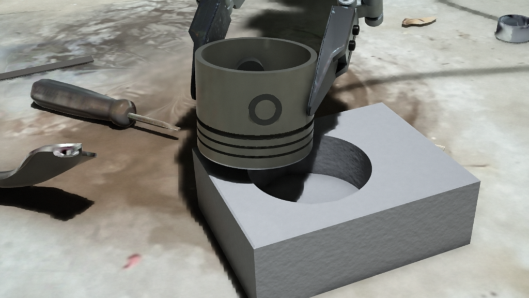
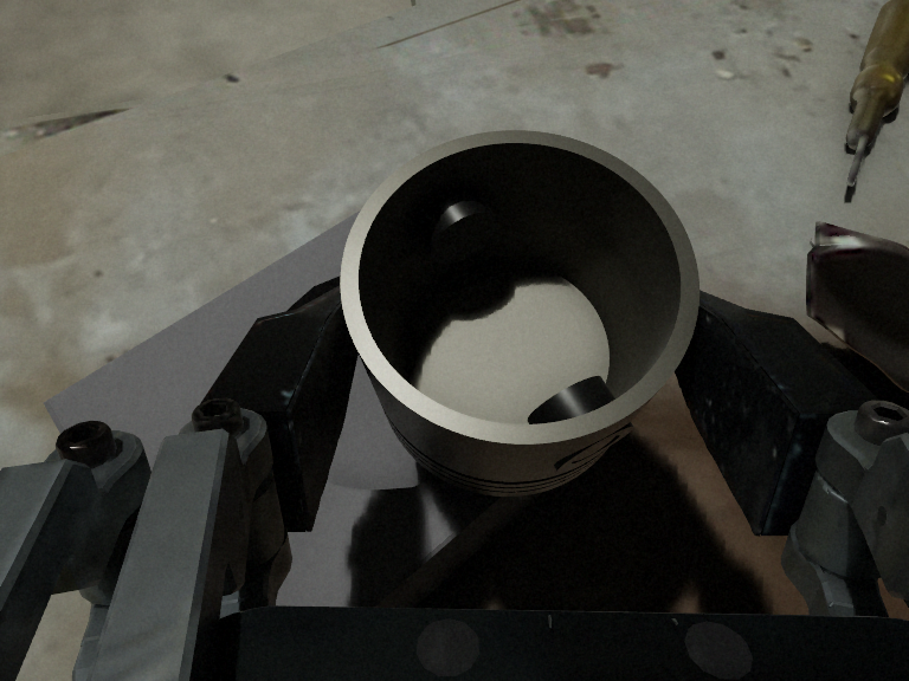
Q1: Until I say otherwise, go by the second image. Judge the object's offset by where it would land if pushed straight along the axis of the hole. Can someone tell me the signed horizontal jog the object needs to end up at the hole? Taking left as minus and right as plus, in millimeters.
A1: -31 mm
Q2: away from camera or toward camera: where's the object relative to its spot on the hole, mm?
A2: toward camera, 6 mm
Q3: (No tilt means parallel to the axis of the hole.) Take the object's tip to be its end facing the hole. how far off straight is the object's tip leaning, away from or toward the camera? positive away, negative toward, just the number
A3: +7°
